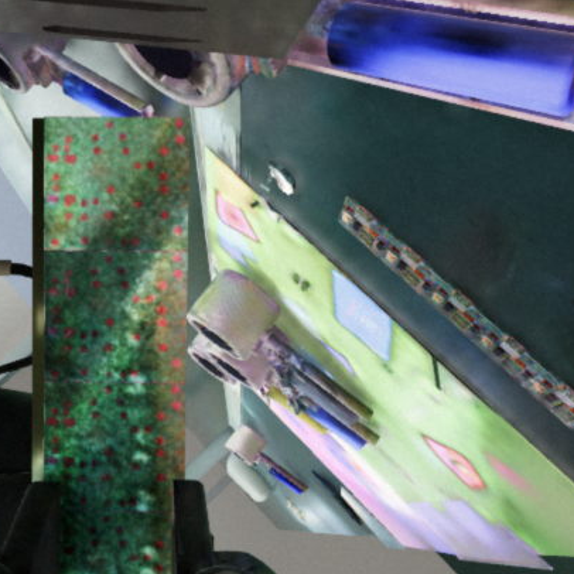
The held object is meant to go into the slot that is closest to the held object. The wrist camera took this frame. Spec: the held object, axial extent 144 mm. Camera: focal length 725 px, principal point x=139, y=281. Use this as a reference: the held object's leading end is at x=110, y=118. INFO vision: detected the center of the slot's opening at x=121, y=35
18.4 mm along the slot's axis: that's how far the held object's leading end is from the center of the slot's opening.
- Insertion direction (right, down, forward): [0.11, -0.99, -0.04]
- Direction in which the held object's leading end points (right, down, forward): [0.01, -1.00, -0.06]
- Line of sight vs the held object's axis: 81°
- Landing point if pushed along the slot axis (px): x=119, y=31
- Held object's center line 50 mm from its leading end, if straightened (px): x=86, y=349
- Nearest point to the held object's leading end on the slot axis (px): x=112, y=120
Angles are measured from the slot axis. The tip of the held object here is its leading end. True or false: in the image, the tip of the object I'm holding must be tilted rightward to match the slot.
True
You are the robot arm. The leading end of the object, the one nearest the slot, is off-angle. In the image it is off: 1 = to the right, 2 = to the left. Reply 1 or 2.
2
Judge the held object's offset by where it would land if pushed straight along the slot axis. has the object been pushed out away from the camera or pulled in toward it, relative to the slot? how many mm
pulled in toward the camera, 3.0 mm
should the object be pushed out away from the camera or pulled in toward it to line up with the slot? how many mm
pushed out away from the camera, 3.0 mm
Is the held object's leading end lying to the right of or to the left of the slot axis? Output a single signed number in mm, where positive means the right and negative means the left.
-0.5
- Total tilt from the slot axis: 6°
